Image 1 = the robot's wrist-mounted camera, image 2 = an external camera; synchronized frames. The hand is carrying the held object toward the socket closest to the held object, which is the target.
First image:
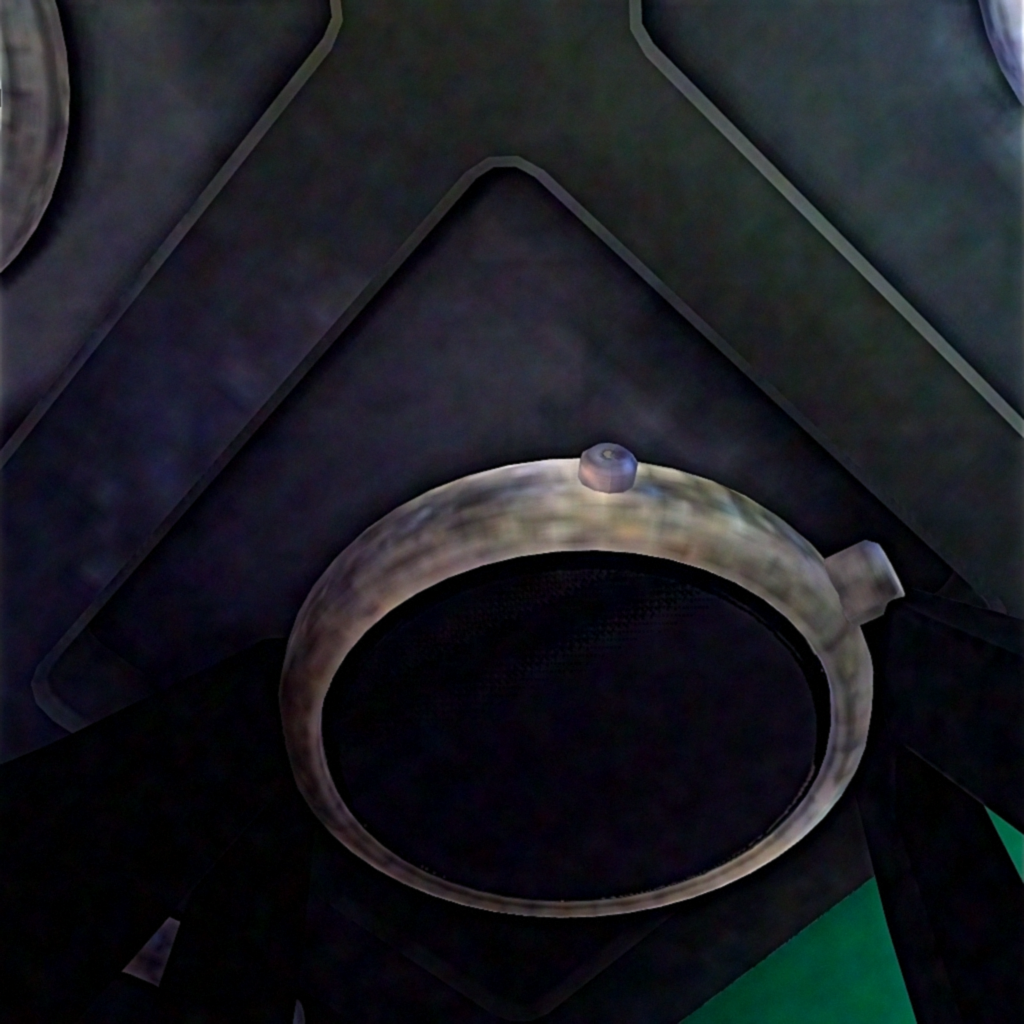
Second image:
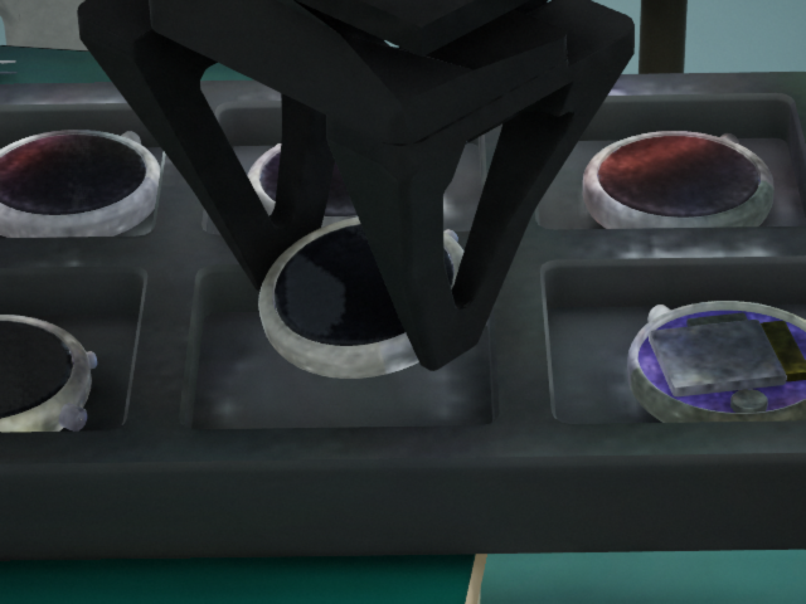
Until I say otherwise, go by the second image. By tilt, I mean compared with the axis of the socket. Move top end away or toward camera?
away
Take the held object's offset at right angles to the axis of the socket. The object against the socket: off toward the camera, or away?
toward the camera
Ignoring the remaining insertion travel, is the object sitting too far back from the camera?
No.
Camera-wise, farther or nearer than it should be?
Nearer
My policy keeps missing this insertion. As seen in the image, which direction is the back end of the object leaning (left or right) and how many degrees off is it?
Left, 9 degrees
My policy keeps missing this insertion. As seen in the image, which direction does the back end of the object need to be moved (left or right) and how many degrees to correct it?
Right, 9 degrees
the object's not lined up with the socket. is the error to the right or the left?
to the right
